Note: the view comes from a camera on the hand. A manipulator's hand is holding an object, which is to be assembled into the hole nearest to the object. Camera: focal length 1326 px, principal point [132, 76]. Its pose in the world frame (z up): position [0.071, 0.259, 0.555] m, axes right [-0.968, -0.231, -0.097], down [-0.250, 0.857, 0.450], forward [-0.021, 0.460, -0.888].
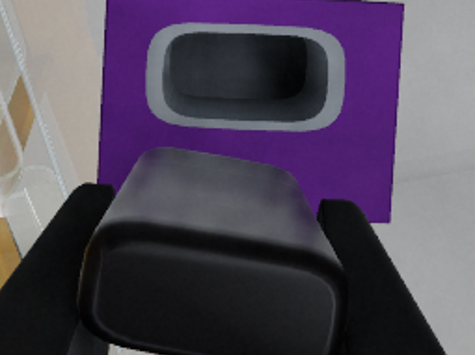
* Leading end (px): [214, 194]
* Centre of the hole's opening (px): [245, 77]
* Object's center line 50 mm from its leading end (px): [213, 279]
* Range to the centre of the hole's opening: 16.0 cm
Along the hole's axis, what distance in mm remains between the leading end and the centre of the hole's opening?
Hard to tell when looking along the axis: about 8 to 25 mm. A look from the side would help.
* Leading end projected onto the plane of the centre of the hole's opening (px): [213, 175]
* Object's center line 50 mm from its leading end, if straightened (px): [219, 299]
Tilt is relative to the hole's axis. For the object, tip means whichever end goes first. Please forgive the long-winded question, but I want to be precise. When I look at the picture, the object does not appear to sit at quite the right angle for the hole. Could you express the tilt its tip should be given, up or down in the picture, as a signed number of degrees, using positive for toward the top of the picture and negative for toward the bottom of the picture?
+1.7°
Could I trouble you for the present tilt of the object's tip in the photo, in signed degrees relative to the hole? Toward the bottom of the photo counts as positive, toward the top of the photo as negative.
+1.7°
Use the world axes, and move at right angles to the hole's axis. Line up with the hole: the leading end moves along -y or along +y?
-y
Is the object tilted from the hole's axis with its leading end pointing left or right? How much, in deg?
Right, 0.6°
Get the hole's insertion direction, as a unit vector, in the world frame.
[-0.06, 0.39, -0.92]
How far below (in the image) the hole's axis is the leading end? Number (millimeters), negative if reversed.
12.0
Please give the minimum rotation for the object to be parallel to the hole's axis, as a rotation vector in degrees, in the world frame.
[-1, -1, 0]
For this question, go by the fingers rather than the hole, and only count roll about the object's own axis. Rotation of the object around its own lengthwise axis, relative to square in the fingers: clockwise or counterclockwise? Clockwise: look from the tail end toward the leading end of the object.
Clockwise
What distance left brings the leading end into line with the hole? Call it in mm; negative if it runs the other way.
-3.7
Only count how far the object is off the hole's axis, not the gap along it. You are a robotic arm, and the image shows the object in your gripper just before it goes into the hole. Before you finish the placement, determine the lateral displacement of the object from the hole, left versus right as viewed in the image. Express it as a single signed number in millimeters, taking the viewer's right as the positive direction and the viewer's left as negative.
-3.7 mm
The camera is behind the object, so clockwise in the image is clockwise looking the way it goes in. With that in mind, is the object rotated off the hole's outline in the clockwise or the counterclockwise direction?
It's rotated off in the clockwise direction.
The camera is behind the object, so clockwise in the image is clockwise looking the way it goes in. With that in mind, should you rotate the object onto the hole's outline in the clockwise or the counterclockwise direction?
Rotate it in the counterclockwise direction.
